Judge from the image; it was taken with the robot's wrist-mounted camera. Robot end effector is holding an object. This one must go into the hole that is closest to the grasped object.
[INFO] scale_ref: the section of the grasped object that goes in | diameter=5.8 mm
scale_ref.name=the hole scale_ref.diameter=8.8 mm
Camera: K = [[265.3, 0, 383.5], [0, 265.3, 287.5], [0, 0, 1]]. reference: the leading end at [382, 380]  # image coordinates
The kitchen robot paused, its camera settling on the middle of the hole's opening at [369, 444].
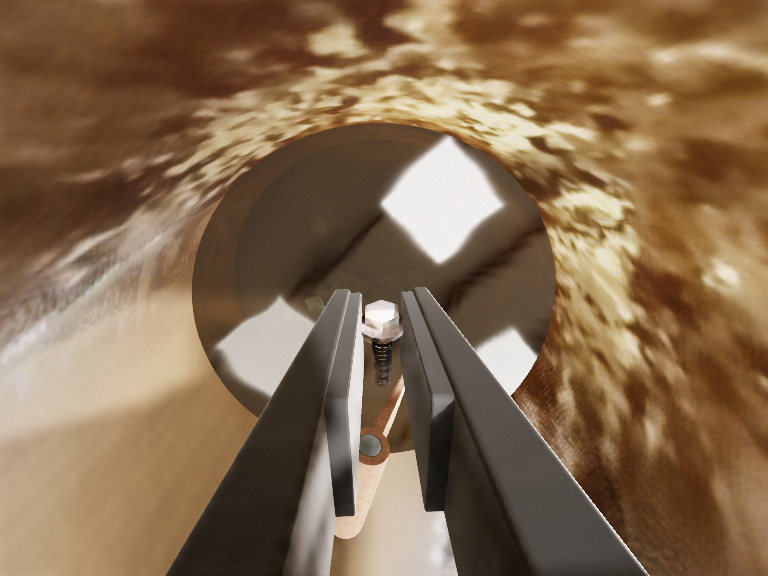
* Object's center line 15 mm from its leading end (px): [382, 346]
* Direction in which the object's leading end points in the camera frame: [0.00, 0.84, 0.54]
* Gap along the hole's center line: 31 mm
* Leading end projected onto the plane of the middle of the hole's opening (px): [360, 449]
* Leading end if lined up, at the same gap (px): [392, 377]
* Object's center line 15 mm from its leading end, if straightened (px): [395, 340]

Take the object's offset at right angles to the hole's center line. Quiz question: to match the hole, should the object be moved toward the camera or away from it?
Away from it

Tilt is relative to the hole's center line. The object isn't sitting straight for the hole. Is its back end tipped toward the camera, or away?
Toward

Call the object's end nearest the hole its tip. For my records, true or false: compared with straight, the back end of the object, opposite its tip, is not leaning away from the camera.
True

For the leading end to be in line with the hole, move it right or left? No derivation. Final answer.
Right

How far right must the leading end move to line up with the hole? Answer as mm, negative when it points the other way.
3
